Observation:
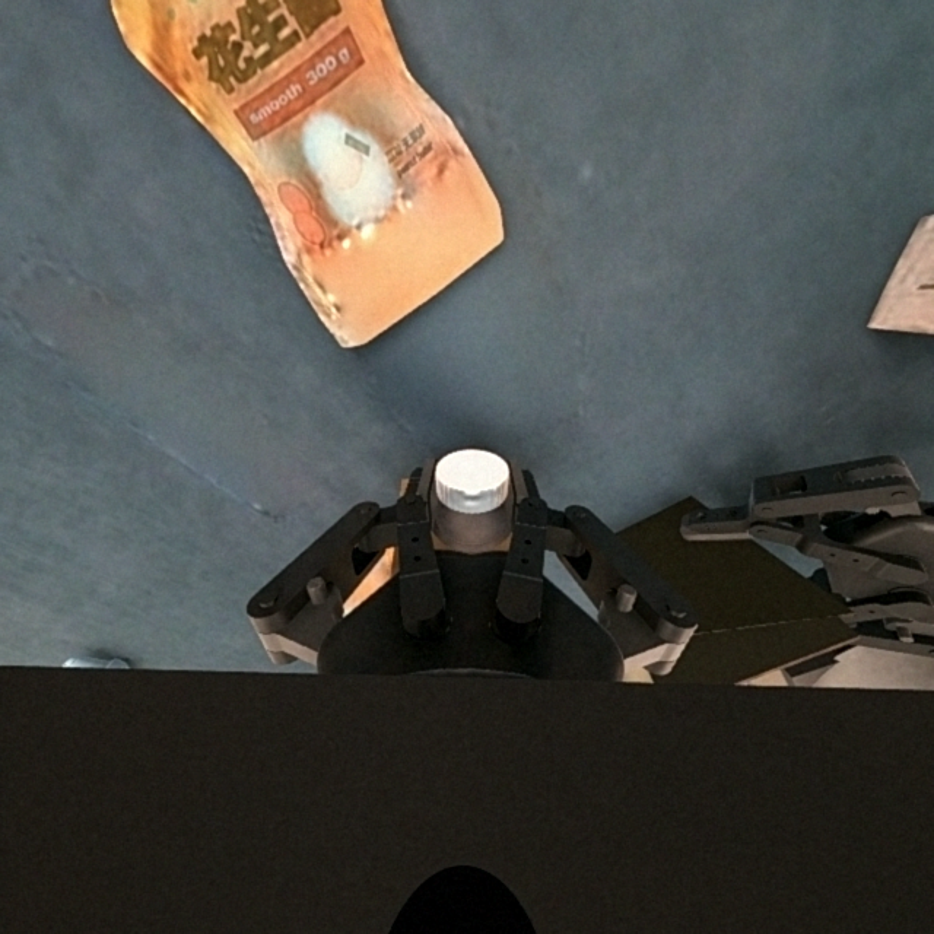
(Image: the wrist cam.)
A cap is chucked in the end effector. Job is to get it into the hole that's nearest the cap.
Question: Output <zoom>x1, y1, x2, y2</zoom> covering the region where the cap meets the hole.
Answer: <zoom>390, 420, 540, 570</zoom>
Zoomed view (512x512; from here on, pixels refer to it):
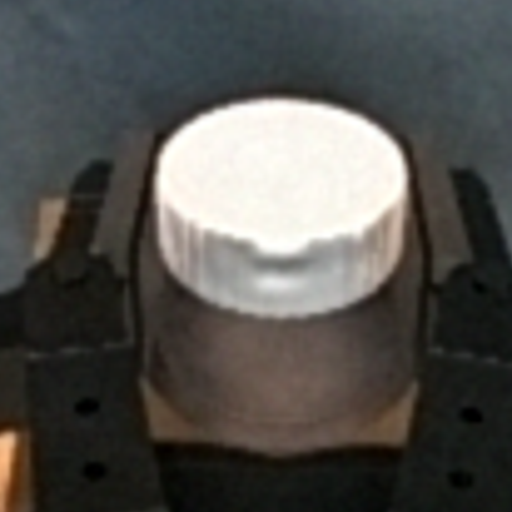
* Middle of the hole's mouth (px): (281, 317)
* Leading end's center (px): (280, 234)
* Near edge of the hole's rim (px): (281, 424)
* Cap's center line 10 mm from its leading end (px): (281, 184)
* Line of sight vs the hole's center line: 39 degrees
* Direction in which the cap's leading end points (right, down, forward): [0.00, 0.82, 0.57]
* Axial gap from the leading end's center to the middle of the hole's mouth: 17.0 mm
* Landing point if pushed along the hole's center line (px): (281, 302)
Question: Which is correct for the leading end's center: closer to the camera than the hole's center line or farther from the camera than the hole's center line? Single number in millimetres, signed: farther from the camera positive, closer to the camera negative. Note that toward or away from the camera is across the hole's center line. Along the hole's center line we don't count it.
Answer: 3.2
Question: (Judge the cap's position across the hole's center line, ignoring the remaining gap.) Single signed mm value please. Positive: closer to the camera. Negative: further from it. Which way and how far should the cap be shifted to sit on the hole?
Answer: 3.2
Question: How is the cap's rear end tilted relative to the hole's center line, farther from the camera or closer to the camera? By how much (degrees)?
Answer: Farther, 8 degrees
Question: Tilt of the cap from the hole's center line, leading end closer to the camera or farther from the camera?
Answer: Closer
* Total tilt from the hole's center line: 8 degrees
